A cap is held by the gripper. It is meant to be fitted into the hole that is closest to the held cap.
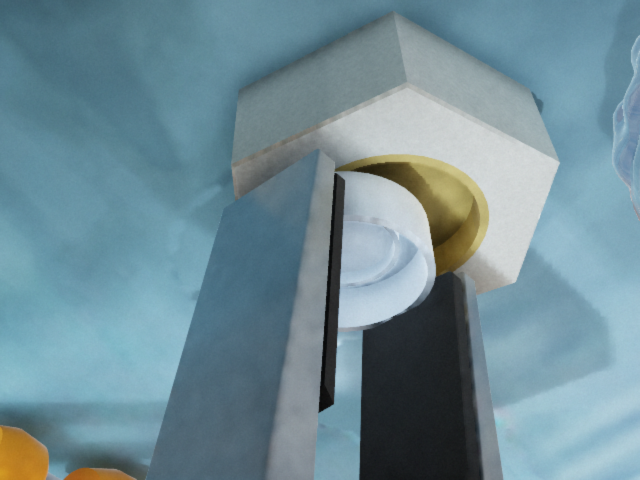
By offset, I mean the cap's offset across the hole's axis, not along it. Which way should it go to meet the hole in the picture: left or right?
Right
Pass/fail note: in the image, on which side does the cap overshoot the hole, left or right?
Left
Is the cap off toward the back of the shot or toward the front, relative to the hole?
Toward the front
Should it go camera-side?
No.
